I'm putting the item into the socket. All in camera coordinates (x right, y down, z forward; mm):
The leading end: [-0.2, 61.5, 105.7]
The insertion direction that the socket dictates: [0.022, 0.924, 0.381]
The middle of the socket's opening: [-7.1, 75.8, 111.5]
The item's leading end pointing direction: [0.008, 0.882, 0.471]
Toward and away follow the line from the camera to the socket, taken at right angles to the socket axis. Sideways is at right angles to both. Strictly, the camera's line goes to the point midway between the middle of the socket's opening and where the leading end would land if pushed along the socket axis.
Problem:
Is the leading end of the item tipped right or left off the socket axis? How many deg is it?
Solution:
left, 0.4°

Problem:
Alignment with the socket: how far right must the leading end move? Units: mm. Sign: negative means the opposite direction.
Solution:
-7.1

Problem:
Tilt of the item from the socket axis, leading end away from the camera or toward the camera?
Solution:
away
